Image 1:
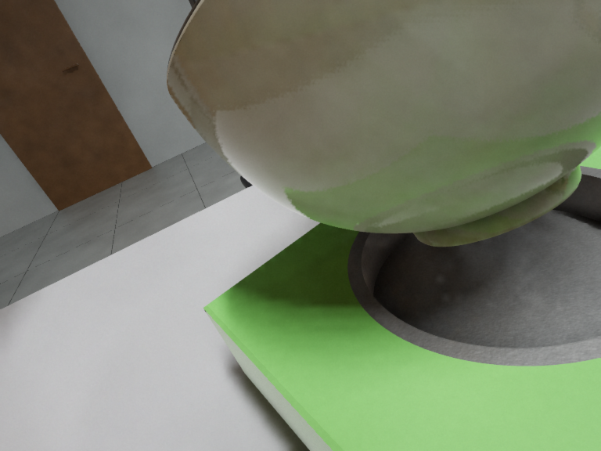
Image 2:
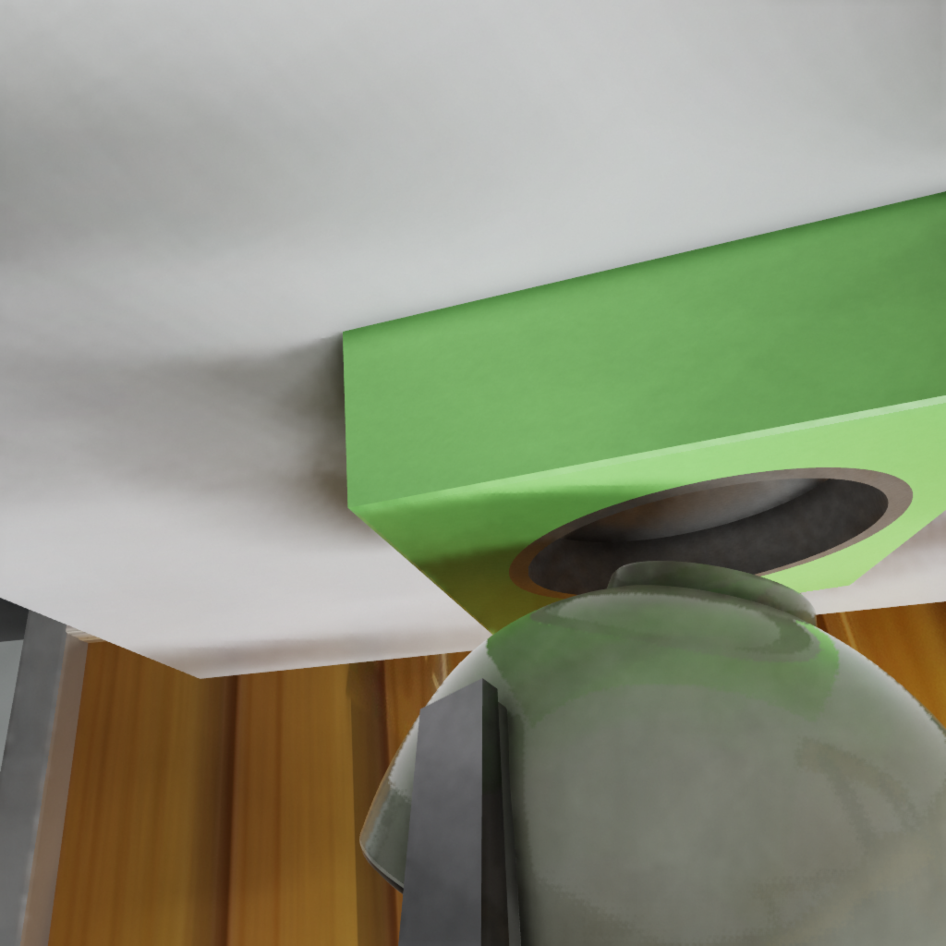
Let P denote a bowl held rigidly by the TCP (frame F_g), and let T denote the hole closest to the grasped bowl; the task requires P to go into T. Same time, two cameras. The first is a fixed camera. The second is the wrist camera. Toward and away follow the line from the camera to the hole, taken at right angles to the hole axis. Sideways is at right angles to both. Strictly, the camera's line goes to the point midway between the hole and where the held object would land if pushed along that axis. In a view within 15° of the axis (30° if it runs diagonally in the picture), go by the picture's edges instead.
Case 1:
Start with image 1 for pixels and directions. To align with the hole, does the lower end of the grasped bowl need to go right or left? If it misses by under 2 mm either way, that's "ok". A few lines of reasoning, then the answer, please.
Leading end at (491, 207), hole at (494, 236)
Gap along the axis ≈ 9.7 mm
Pushed straight in, it lands at (495, 236)
Its miss has a component of 0.2 px right
Scale that way ≈ 4.06 px/mm
Offset = 0.2 / 4.06 = 0.0 mm
Answer: ok
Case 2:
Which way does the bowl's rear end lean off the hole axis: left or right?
left
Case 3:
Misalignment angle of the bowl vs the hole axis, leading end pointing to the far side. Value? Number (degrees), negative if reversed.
-14
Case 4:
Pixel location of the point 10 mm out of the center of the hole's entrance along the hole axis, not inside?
(491, 206)
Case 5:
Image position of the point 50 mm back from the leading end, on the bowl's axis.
(405, 29)
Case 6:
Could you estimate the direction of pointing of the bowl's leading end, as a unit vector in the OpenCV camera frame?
[0.49, 0.86, 0.15]
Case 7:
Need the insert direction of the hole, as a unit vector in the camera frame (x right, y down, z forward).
[0.33, 0.81, 0.48]
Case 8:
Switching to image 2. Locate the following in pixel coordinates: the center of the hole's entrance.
(697, 549)
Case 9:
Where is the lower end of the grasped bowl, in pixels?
(708, 593)
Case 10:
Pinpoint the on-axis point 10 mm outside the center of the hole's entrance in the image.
(708, 594)
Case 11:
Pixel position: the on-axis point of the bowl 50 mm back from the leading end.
(673, 851)
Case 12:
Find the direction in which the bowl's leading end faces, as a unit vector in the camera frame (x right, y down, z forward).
[0.26, -0.90, 0.36]
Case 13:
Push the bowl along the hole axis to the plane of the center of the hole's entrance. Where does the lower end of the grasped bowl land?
(697, 549)
